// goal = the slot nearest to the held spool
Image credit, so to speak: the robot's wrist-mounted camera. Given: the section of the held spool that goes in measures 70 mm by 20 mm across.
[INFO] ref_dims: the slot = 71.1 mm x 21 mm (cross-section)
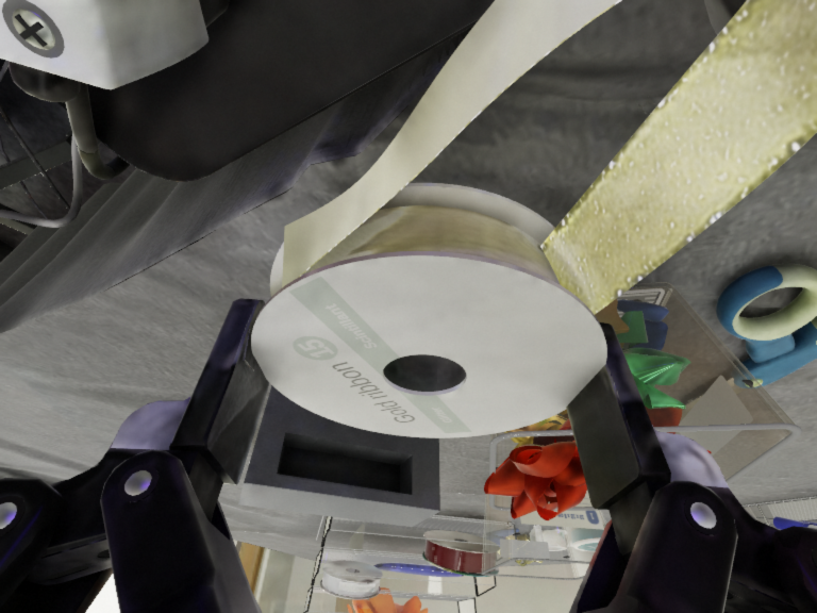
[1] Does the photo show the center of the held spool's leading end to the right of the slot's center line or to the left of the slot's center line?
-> left

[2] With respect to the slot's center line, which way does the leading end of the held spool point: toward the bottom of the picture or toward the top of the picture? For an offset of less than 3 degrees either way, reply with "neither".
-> neither

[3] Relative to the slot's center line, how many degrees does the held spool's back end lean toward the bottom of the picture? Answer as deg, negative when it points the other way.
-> 1.8

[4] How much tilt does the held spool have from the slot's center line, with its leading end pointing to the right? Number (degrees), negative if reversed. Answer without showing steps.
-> -0.8

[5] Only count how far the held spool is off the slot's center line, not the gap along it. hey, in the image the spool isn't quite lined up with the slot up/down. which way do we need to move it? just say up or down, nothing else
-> up

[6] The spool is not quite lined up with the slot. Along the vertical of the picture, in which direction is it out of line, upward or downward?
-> Downward
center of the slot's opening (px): (349, 463)
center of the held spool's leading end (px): (374, 403)
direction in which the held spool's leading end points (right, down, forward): [-0.38, 0.57, 0.73]
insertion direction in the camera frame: [-0.36, 0.60, 0.72]
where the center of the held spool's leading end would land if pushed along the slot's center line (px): (319, 479)
